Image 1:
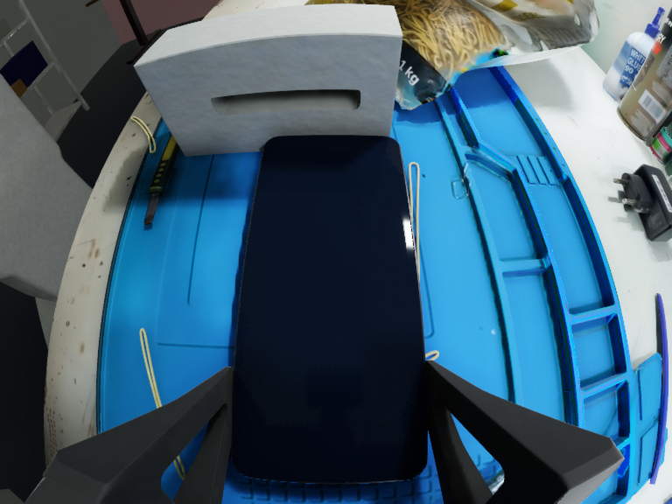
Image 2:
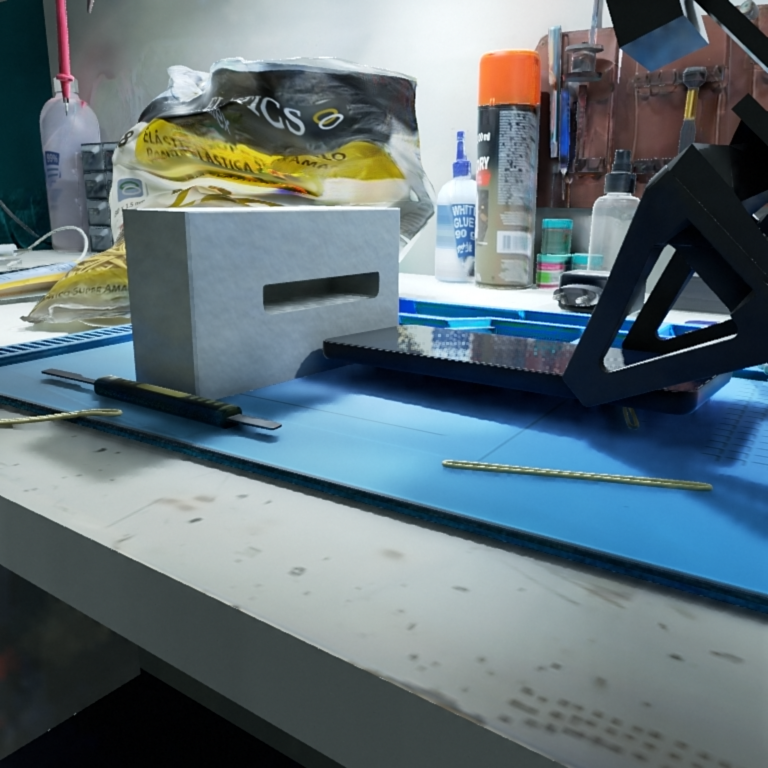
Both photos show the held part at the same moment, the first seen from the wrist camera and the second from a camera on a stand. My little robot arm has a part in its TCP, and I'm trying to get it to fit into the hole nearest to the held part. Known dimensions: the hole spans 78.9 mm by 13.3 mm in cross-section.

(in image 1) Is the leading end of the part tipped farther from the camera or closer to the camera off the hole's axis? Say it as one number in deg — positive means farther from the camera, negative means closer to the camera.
1
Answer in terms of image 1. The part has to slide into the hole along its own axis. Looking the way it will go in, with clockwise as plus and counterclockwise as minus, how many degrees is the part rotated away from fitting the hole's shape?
+2°
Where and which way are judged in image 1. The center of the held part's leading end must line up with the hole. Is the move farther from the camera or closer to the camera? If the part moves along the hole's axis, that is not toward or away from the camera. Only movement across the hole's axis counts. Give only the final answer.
closer
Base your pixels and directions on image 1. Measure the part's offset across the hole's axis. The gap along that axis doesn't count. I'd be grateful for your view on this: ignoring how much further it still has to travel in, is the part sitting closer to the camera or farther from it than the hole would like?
farther
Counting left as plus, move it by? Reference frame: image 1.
30 mm
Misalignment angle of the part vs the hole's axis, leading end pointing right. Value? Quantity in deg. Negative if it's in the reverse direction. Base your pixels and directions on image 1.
-3
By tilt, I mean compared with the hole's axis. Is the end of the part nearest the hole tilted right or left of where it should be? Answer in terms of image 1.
left
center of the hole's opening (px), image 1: (282, 101)
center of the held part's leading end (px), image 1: (332, 139)
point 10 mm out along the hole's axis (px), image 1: (279, 113)
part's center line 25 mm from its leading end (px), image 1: (331, 172)
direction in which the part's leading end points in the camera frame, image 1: [0.00, -0.91, 0.42]
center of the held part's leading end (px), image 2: (363, 339)
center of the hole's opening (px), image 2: (326, 291)
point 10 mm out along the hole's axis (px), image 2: (342, 293)
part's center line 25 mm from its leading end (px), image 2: (405, 344)
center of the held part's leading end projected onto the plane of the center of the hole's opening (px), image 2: (360, 338)
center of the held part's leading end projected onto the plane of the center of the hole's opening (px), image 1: (332, 136)
